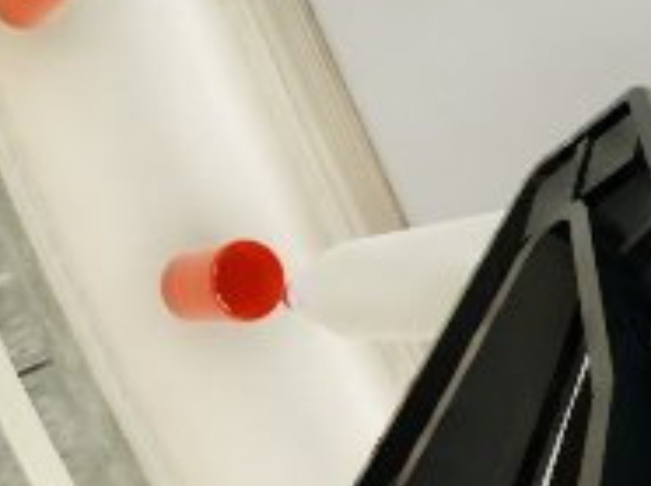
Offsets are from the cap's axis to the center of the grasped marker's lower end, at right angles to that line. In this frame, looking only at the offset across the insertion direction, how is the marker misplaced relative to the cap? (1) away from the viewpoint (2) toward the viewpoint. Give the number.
1
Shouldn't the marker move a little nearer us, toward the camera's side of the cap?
Yes
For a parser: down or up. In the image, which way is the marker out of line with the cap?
down
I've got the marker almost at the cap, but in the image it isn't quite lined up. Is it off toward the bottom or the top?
bottom
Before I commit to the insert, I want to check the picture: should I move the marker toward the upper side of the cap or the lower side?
Move it toward the upper side in the picture.
